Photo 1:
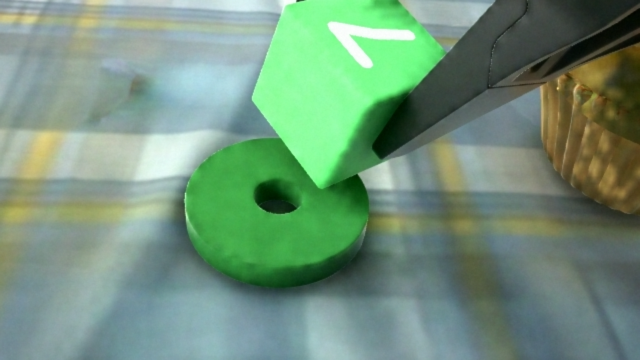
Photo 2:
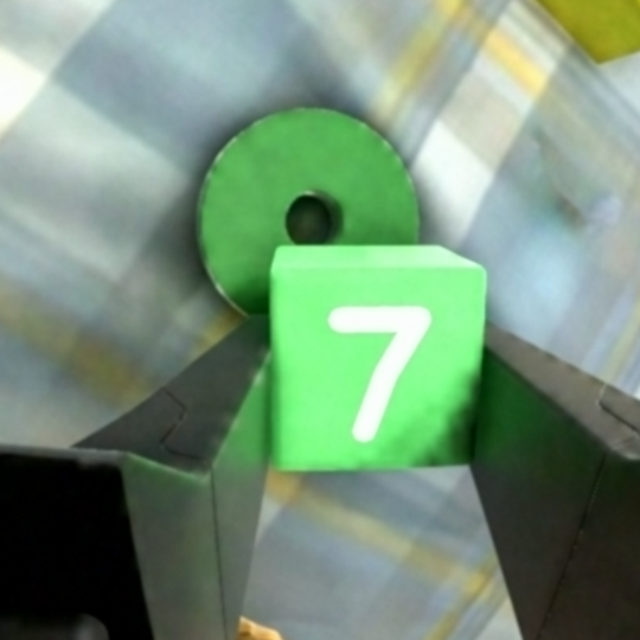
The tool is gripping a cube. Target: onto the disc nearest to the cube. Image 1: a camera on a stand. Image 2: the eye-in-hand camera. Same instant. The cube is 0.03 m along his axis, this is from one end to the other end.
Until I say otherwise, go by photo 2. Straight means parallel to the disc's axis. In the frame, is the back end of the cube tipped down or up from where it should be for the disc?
down
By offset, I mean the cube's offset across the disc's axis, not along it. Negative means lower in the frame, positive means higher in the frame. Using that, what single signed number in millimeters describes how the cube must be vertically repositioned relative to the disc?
+18.0 mm
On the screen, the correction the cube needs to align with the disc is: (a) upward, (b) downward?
(a) upward
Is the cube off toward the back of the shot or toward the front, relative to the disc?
Toward the back
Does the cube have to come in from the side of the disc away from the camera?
Yes
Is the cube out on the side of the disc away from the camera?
Yes
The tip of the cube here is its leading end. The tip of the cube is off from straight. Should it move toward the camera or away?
toward
